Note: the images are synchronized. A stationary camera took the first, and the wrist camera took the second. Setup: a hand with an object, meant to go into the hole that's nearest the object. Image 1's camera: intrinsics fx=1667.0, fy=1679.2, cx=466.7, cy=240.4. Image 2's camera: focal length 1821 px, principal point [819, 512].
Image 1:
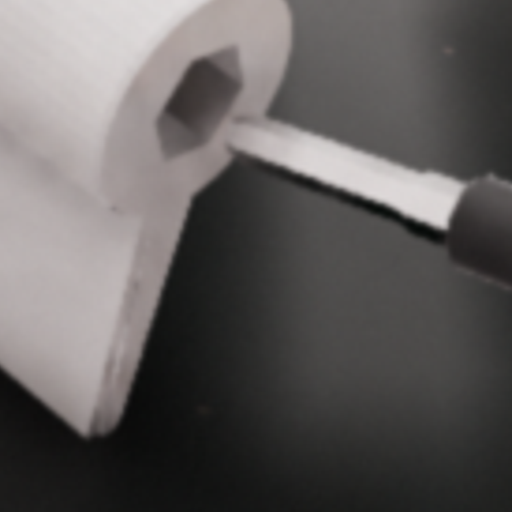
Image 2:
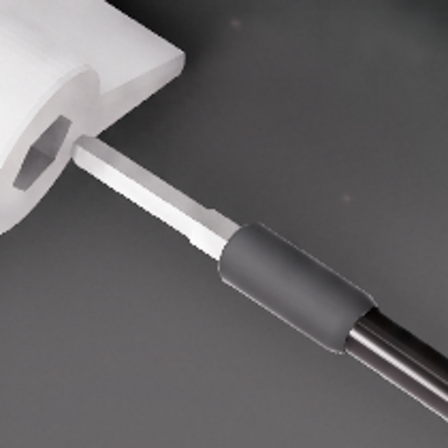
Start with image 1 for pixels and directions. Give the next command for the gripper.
Tilt the object's rear end 13° toward the bottom of the picture and 4° to the far side, pivoting on its leading end. Move the object 3 mm to the near side. Then guide it straight in.

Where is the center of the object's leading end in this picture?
[233, 133]

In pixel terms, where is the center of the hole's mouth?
[200, 103]

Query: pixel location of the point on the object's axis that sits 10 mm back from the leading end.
[343, 174]

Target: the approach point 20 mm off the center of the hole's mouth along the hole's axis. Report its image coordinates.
[402, 251]

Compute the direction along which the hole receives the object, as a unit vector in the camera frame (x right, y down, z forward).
[-0.77, -0.55, 0.31]

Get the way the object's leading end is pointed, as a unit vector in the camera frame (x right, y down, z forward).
[-0.87, -0.33, 0.36]

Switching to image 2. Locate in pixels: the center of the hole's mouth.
[42, 153]

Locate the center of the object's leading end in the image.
[78, 145]

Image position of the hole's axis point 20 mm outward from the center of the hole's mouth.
[215, 260]

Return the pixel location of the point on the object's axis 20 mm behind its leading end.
[234, 250]

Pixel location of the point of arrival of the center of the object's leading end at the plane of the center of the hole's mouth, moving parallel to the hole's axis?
[58, 133]

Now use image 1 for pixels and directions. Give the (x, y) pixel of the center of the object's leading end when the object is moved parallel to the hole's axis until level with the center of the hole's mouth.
[211, 117]
